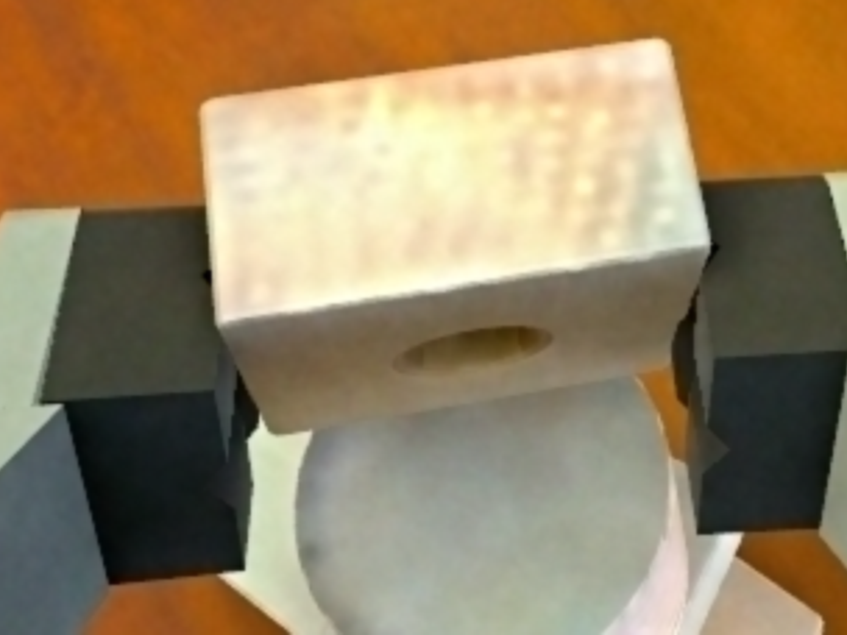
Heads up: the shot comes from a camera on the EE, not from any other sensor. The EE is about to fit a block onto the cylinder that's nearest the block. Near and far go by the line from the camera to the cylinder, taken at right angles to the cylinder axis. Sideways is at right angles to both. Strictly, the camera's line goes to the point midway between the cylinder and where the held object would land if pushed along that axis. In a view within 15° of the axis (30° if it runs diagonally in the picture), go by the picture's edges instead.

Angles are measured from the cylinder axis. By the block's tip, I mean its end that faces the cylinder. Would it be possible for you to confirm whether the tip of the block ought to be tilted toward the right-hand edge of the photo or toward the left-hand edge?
It ought to be tilted toward the right-hand edge.
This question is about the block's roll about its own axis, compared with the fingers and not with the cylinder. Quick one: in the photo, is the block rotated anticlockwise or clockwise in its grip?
It's rotated anticlockwise in its grip.
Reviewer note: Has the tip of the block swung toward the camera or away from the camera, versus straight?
The tip has swung 7° away from the camera.
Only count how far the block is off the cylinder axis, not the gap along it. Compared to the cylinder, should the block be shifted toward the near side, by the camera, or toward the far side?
Toward the near side, 10.2 mm.
